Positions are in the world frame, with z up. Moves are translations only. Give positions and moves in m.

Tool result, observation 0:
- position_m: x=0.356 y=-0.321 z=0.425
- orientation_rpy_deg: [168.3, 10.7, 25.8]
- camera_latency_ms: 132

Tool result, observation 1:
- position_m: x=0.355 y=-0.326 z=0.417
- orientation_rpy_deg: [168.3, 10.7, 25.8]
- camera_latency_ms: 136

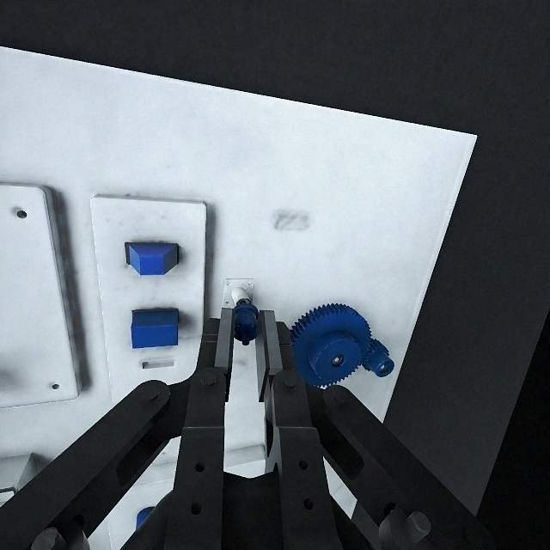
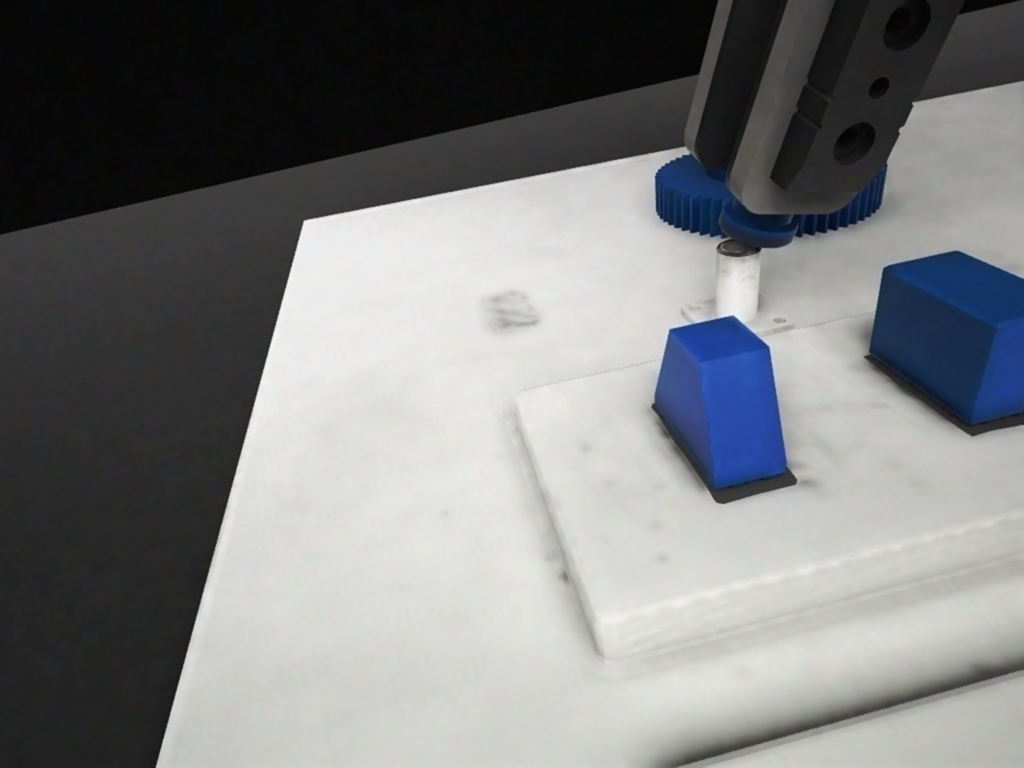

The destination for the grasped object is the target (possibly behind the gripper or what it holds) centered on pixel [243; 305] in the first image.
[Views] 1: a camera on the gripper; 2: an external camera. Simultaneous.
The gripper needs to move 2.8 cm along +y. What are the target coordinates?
x=0.355 y=-0.298 z=0.417
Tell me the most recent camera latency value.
136 ms
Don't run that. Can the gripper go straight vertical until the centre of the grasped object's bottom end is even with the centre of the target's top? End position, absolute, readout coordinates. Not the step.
x=0.355 y=-0.326 z=0.415
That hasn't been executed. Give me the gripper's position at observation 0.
x=0.356 y=-0.321 z=0.425
